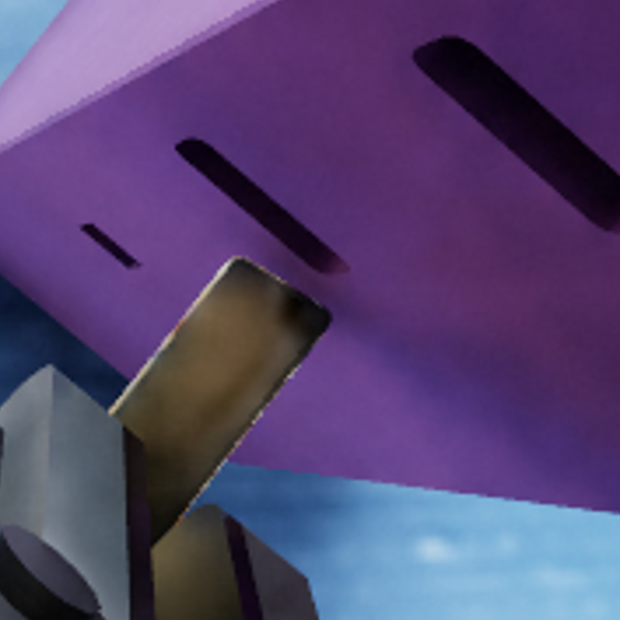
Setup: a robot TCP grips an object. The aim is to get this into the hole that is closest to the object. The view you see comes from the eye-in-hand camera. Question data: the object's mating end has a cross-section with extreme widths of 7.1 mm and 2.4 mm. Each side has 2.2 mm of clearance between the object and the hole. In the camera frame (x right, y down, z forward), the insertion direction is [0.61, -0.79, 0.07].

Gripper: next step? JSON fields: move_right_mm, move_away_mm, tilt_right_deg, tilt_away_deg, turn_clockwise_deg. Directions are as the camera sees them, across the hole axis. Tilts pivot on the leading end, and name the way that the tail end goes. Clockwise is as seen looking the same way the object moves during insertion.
{"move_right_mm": -3.8, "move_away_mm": -8.3, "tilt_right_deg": 0, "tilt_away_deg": 1, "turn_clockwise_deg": 5}
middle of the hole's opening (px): (261,208)
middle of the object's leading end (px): (289,279)
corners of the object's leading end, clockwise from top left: (239,244), (247,239), (339,315), (330,319)
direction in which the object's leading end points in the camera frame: [0.61, -0.79, 0.08]
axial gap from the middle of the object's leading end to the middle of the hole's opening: 0.5 mm
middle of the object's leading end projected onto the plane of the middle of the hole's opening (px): (294,273)
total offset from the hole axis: 9.1 mm
